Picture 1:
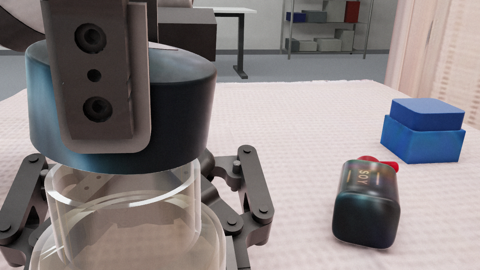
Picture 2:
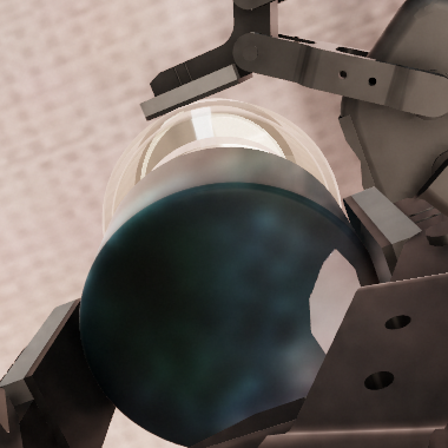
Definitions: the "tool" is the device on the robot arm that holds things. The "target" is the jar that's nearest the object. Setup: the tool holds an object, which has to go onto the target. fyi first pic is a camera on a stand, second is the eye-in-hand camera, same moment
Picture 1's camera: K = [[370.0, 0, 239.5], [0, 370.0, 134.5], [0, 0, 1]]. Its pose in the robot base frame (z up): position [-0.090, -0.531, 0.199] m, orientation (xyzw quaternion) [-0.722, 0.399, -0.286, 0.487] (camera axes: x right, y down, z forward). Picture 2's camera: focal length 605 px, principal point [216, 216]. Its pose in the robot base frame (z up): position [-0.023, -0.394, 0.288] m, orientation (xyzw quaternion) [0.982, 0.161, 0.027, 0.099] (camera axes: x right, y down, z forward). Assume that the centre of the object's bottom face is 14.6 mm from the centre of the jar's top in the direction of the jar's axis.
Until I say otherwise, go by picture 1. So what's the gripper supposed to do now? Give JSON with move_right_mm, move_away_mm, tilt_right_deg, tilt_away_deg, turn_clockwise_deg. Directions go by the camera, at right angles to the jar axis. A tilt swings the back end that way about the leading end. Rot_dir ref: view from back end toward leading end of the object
{"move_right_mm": -0.6, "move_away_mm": 0.5, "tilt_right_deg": -7, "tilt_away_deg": 5, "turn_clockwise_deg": 0}
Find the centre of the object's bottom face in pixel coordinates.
[124, 132]
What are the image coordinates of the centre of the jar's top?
[126, 168]
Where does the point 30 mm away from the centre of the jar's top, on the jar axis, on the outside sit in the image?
[118, 91]
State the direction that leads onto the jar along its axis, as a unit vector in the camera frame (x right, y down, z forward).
[-0.02, 0.93, 0.36]
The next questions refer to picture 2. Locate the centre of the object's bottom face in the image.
[228, 269]
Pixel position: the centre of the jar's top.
[226, 250]
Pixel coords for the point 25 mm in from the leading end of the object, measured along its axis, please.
[232, 323]
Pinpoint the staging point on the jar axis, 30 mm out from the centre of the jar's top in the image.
[231, 286]
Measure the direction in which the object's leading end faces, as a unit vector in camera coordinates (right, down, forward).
[-0.01, -0.35, 0.94]
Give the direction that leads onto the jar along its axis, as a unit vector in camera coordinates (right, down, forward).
[-0.02, -0.20, 0.98]
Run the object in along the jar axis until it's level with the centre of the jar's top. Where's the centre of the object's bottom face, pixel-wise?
[226, 253]
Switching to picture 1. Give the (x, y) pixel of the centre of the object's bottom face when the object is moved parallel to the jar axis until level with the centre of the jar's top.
[128, 169]
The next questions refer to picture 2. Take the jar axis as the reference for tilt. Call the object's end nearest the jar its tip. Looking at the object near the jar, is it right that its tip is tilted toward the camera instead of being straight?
Yes
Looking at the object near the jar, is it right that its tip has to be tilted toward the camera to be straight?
No
